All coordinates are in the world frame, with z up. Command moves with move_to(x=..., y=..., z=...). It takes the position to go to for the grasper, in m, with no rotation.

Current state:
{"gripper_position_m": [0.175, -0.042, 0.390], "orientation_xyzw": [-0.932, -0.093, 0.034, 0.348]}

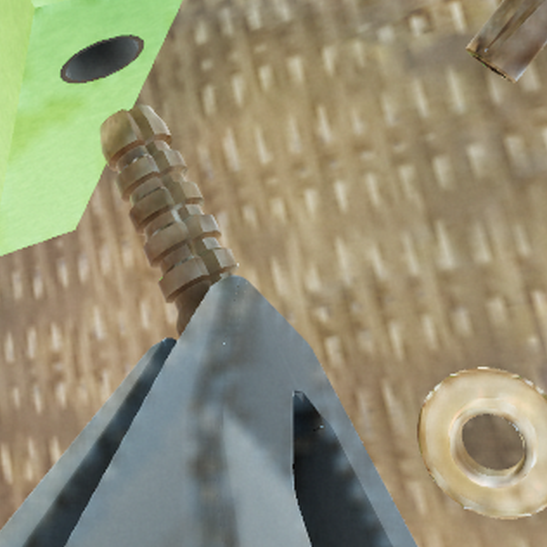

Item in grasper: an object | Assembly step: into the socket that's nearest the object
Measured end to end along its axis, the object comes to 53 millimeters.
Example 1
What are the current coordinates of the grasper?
[0.175, -0.042, 0.390]
